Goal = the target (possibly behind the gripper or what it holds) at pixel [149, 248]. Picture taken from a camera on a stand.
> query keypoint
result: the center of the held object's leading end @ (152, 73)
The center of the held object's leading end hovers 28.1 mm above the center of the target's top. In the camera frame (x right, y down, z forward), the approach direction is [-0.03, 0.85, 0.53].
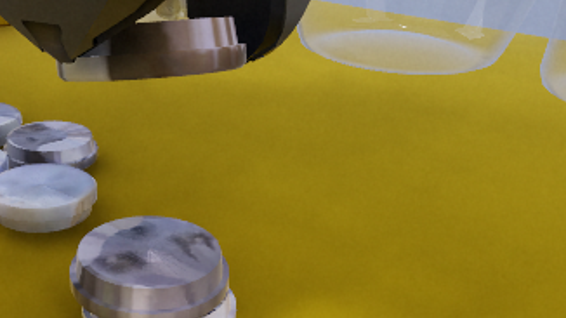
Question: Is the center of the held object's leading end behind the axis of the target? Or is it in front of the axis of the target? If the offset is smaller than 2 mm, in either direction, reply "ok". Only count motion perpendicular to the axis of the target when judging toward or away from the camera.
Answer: ok
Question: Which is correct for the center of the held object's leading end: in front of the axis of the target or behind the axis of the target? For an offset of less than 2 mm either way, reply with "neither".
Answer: neither
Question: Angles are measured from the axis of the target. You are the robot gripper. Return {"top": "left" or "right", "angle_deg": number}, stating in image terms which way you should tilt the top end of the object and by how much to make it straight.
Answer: {"top": "right", "angle_deg": 5}
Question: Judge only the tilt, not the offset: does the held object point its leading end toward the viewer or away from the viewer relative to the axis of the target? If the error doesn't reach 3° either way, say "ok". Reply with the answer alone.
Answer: Toward
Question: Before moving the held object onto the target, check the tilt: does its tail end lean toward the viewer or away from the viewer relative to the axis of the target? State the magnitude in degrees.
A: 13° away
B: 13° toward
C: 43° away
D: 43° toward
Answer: A
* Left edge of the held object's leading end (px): (58, 79)
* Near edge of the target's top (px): (149, 289)
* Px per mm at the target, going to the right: 6.2
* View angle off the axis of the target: 60°
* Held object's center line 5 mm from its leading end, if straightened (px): (152, 35)
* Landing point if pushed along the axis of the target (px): (151, 248)
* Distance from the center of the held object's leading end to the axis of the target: 0 mm
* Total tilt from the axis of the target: 14°
